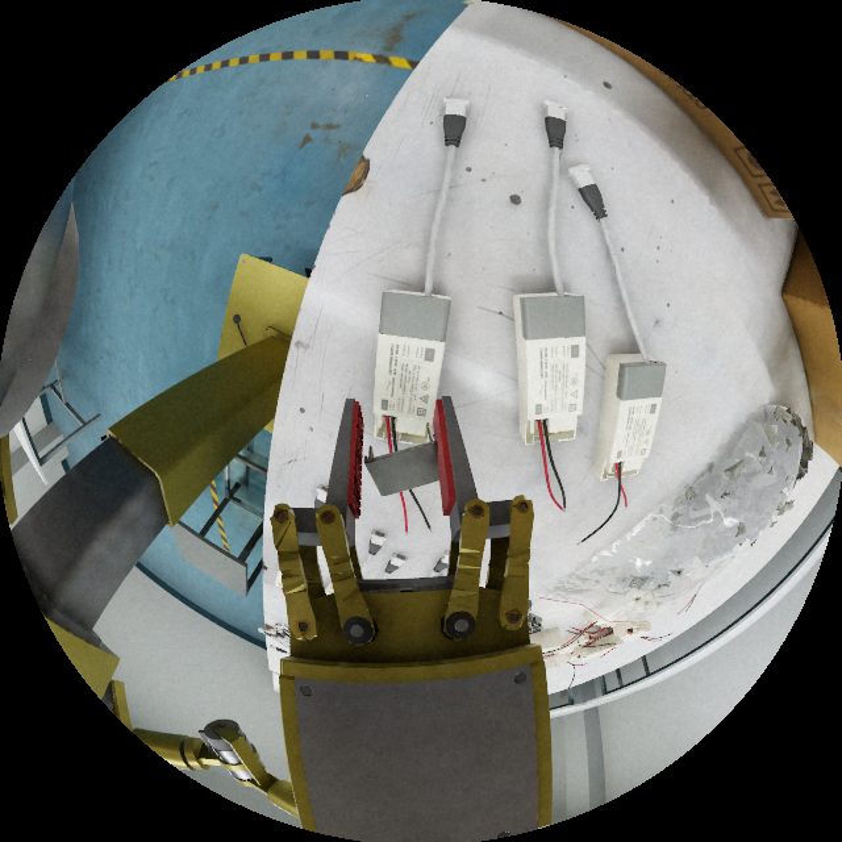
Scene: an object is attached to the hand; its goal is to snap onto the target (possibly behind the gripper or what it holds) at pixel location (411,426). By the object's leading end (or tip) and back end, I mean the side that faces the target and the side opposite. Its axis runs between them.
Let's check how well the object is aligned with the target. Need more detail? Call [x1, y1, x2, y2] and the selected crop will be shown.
[310, 370, 450, 510]
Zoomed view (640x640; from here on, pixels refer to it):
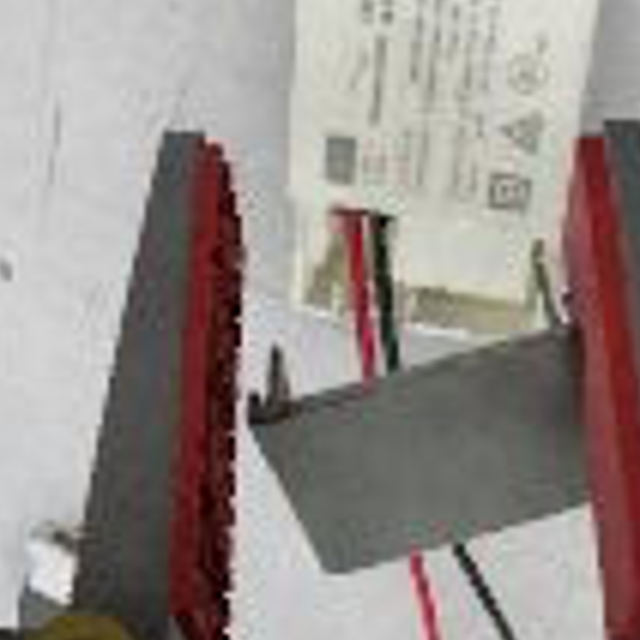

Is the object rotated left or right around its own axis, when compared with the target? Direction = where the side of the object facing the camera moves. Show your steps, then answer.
Across its leading end, its midline runs from [302, 414] to [569, 334]
Matched to the target, that would run from [292, 367] to [573, 382]
So it's rolled about 24° left
So: Left

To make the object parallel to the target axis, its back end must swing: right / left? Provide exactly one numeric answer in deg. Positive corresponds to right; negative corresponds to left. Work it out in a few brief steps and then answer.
Leading end at [433, 375]
10 mm back along its center line: [436, 420]
If it were straight, that would be at [422, 422]
The difference has a component of 13.6 px right
At about 8.37 px/mm, that's 13.6 / 8.37 = 1.6 mm
Its back end leans asin(1.6 / 10) = 9° that way, so its leading end points left
So: -9

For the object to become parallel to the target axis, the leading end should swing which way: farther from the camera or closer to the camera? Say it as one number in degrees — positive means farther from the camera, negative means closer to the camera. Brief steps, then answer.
Leading end at [433, 375]
10 mm back along its center line: [436, 420]
If it were straight, that would be at [422, 422]
The difference has a component of 4.3 px closer to the camera
At about 6.57 px/mm, that's 4.3 / 6.57 = 0.7 mm
Its back end leans asin(0.7 / 10) = 4° that way, so its leading end points farther from the camera
So: -4

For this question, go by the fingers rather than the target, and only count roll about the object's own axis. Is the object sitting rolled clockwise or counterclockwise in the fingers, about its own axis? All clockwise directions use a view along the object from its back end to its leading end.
Counterclockwise
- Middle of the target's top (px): [462, 256]
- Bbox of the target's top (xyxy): [391, 208, 536, 303]
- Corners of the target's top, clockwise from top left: [397, 208], [536, 228], [525, 303], [391, 284]
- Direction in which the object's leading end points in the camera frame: [-0.08, -0.45, 0.89]
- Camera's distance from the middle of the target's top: 19.5 cm
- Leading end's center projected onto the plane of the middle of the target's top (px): [463, 257]
